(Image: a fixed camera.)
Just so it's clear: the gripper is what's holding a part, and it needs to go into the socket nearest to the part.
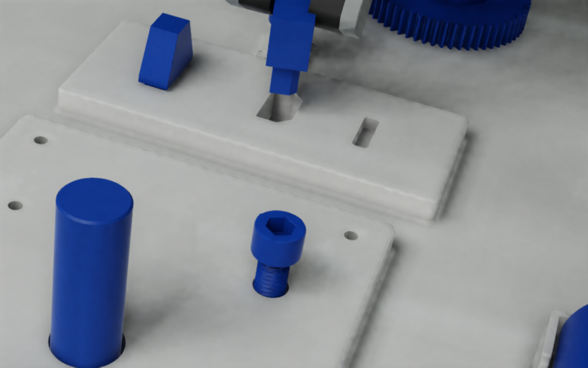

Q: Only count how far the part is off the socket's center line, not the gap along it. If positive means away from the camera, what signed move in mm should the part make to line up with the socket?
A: -1.5 mm

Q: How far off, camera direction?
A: 1.5 mm too far from the camera.

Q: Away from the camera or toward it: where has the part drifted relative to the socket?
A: Away from it
